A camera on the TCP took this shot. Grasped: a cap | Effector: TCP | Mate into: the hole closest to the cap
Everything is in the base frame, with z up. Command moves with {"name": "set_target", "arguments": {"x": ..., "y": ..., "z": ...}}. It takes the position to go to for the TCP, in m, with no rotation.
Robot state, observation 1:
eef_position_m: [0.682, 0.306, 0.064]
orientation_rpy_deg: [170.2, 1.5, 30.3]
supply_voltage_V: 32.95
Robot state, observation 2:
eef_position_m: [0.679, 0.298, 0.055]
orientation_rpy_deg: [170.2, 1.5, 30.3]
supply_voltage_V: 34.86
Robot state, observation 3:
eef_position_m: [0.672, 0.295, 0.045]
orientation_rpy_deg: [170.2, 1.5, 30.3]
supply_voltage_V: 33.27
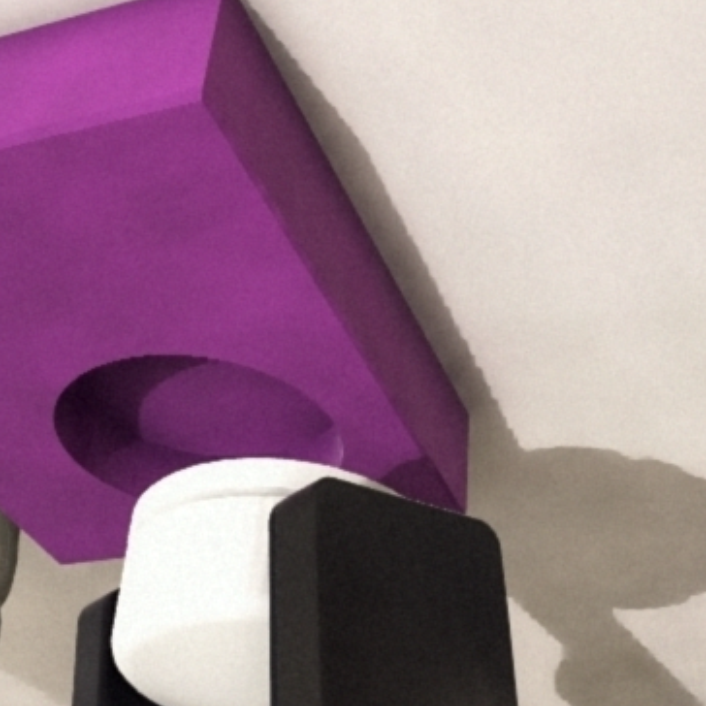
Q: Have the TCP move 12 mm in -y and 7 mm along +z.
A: {"name": "set_target", "arguments": {"x": 0.672, "y": 0.283, "z": 0.052}}

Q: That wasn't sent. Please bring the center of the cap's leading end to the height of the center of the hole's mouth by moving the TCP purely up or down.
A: {"name": "set_target", "arguments": {"x": 0.672, "y": 0.295, "z": 0.020}}

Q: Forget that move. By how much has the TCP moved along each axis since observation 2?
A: [-0.007, -0.003, -0.010]
